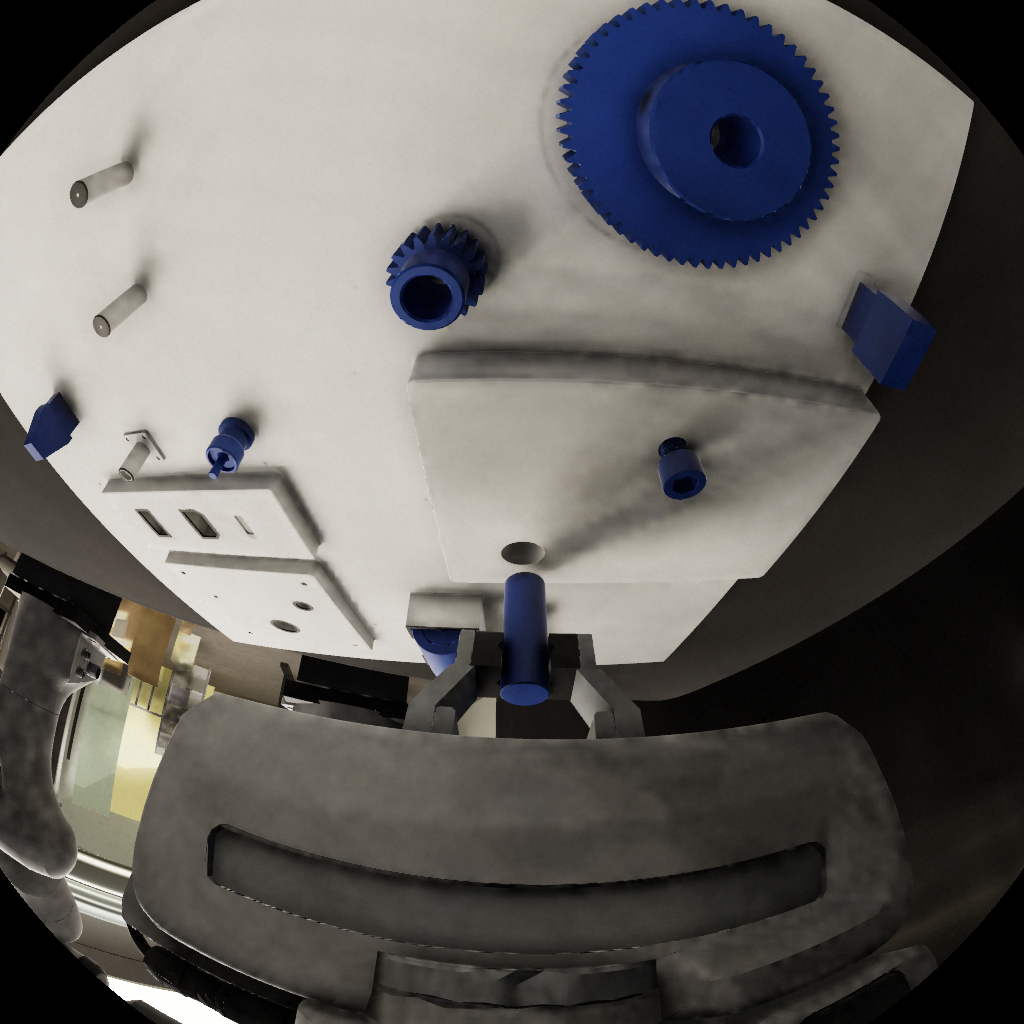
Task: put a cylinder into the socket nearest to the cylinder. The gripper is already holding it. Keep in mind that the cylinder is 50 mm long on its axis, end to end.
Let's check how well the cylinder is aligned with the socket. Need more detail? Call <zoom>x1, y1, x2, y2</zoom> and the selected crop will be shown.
<zoom>380, 460, 620, 700</zoom>
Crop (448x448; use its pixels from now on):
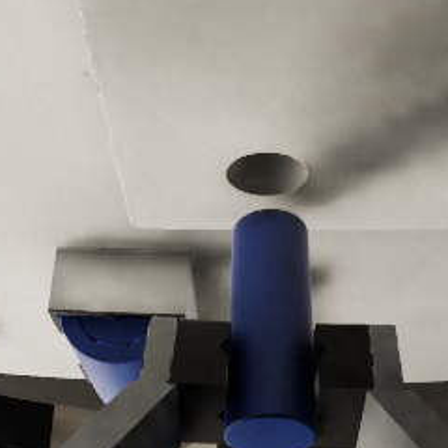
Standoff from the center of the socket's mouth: 8 mm
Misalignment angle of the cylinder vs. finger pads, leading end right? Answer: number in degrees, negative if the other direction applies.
-1
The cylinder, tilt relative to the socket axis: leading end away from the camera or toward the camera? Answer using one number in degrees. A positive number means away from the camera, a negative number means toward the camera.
15
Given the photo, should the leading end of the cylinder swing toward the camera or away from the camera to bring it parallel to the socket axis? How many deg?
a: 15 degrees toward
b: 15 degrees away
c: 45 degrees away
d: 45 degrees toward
a
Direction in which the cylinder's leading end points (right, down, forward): [0.02, -0.60, 0.80]
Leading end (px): (270, 233)
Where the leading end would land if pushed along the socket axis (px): (270, 200)
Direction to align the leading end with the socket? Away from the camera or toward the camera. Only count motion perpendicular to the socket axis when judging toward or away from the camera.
Toward
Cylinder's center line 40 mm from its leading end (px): (270, 392)
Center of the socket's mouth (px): (266, 175)
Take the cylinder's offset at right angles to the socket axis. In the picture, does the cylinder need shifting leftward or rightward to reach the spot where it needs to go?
It needs shifting leftward.
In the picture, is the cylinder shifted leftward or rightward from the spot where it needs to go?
It's shifted rightward.
